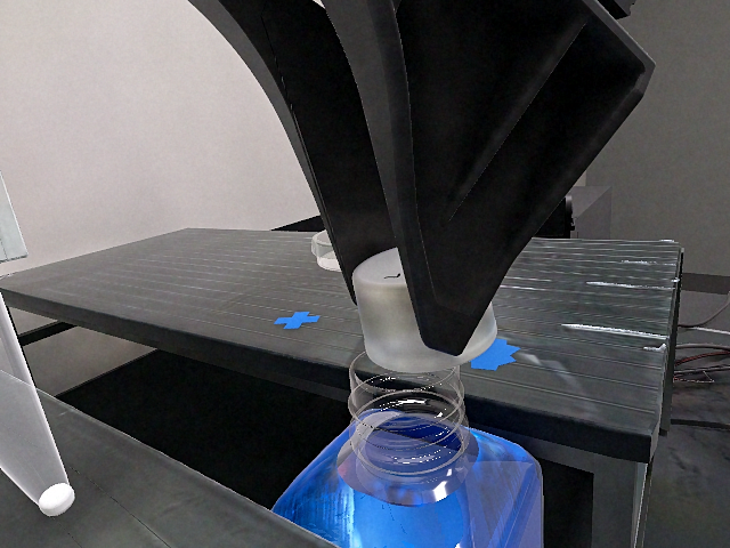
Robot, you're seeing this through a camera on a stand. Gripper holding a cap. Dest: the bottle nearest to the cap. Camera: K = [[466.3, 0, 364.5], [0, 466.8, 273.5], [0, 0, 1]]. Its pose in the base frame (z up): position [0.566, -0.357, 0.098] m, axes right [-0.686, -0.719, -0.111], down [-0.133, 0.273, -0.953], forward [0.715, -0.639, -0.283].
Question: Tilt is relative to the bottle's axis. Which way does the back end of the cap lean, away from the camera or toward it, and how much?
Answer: Toward the camera, 3.0 degrees.

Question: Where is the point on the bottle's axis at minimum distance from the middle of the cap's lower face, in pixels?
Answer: [401, 345]

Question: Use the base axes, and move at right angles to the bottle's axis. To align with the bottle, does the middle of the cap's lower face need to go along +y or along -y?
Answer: +y

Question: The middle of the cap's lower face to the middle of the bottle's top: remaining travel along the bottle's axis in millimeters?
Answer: 6.0 mm

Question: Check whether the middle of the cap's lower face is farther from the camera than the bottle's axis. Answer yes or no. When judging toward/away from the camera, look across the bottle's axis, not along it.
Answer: Yes

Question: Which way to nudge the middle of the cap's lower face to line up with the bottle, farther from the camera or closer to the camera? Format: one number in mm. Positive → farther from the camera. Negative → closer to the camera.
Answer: -4.5

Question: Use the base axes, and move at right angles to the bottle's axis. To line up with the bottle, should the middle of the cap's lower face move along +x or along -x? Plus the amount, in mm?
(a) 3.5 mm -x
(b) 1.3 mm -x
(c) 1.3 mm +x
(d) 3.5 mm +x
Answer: d

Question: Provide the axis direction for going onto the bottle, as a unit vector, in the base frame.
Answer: [0.00, 0.00, -1.00]

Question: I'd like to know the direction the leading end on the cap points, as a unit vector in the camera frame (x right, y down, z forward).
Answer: [0.21, 0.92, 0.32]

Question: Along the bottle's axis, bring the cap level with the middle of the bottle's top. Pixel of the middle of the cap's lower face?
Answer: [431, 354]

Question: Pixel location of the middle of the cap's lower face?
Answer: [429, 337]

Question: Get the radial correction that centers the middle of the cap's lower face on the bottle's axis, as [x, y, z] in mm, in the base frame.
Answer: [3.5, 9.3, 0.0]

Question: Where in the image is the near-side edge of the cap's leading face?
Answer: [435, 372]

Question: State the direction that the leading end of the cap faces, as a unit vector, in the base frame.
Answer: [-0.04, -0.11, -0.99]

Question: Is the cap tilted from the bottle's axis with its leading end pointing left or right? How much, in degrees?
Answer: Right, 5.8 degrees
